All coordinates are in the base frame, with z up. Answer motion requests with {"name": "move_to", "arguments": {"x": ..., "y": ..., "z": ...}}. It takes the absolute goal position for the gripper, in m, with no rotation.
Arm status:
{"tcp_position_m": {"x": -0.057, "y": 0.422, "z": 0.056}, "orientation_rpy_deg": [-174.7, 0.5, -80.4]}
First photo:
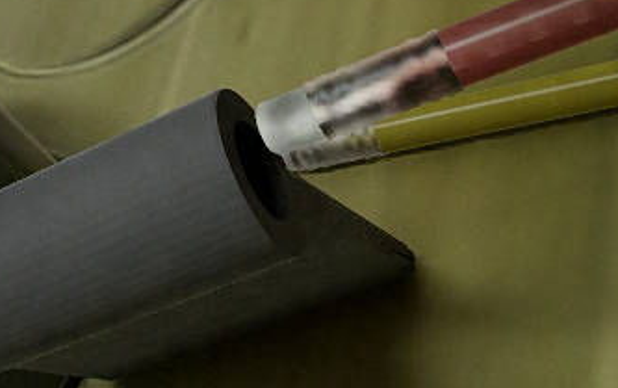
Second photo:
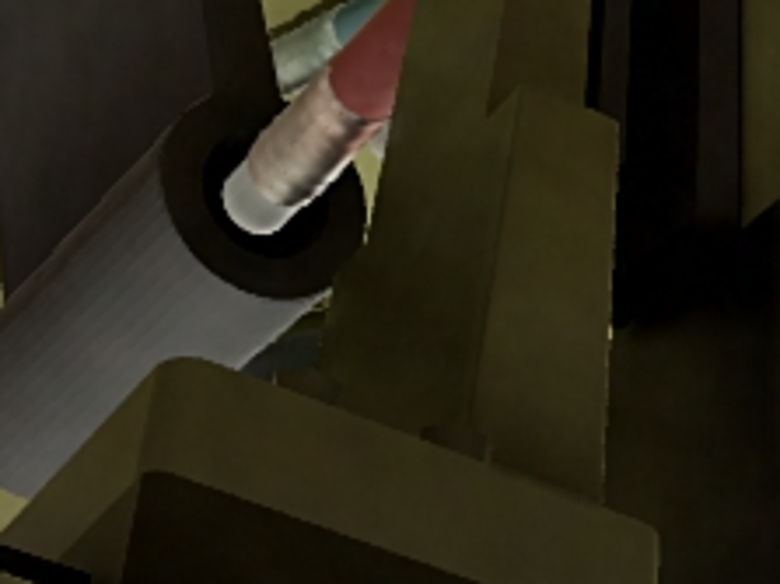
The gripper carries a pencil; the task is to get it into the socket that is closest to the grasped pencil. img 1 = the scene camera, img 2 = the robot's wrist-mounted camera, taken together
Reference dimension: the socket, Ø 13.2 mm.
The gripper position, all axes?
{"x": -0.057, "y": 0.422, "z": 0.056}
